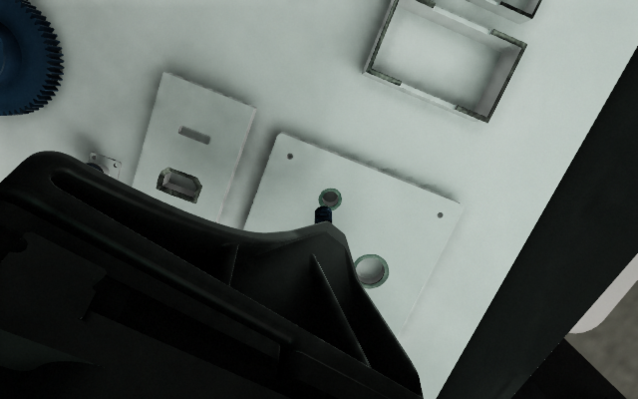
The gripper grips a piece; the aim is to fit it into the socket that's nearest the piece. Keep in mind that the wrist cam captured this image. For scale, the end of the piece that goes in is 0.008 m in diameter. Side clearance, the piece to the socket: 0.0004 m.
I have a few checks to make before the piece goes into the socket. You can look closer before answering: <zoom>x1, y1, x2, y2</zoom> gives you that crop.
<zoom>260, 140, 360, 240</zoom>
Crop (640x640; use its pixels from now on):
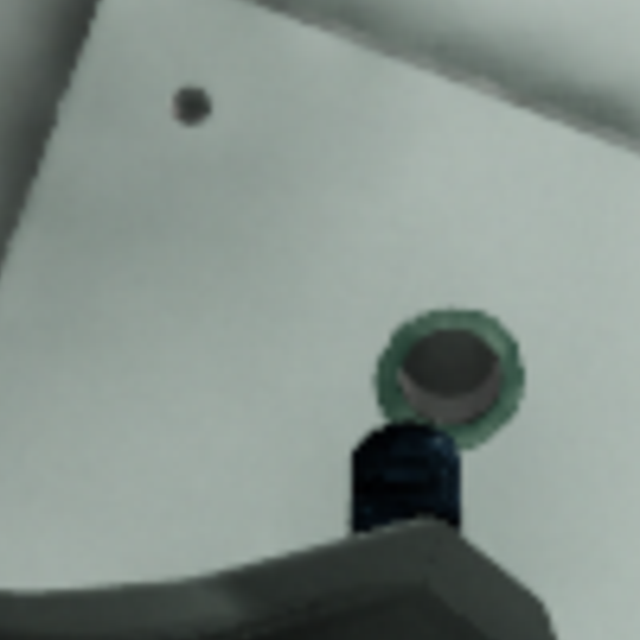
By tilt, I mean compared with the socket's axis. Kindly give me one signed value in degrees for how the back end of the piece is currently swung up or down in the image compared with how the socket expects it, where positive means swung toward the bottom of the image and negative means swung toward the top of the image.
+25°
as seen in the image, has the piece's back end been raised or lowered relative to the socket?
it's been lowered.
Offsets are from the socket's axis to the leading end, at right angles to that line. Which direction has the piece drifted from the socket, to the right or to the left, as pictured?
It has drifted to the left.
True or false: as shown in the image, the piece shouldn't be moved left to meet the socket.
True
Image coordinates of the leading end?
[405, 459]
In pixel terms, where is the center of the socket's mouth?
[451, 377]
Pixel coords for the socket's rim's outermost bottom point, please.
[450, 427]
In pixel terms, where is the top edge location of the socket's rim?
[451, 327]
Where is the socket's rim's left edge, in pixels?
[399, 377]
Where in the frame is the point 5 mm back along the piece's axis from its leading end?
[405, 505]
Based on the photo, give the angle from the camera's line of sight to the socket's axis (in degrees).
15
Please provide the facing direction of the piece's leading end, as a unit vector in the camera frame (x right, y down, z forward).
[0.01, -0.63, 0.77]
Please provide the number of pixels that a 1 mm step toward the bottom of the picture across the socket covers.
11.1
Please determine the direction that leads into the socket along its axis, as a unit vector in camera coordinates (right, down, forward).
[0.01, -0.25, 0.97]
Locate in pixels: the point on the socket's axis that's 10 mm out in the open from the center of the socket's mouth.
[454, 407]
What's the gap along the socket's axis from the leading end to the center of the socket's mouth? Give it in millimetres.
Hard to tell when looking along the axis: about 23 to 45 mm. A look from the side would settle it.
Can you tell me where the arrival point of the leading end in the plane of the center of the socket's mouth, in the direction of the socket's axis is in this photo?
[403, 354]
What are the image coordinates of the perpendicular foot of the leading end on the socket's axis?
[461, 486]
